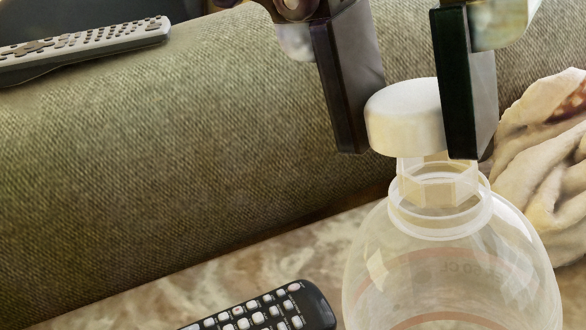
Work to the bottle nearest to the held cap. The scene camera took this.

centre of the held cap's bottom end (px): (419, 133)
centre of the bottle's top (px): (435, 160)
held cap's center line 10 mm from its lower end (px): (413, 98)
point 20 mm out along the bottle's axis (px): (430, 91)
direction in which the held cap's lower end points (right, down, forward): [0.26, 0.86, 0.44]
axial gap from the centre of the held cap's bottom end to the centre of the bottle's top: 5.2 mm
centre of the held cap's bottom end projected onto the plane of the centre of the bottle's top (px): (420, 149)
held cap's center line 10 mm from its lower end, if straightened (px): (416, 99)

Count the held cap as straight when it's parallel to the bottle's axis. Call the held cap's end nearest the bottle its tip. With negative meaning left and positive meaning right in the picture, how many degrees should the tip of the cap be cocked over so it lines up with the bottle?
-4°

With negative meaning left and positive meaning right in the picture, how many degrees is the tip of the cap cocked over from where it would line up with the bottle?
4°

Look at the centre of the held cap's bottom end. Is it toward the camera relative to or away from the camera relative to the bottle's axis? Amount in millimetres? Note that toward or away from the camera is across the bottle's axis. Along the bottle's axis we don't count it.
5.8 mm away

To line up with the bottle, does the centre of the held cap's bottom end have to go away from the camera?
no

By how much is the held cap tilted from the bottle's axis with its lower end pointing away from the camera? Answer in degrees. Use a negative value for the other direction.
-5

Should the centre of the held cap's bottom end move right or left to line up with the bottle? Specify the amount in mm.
3.6 mm right

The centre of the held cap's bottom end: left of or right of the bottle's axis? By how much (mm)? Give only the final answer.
3.6 mm left
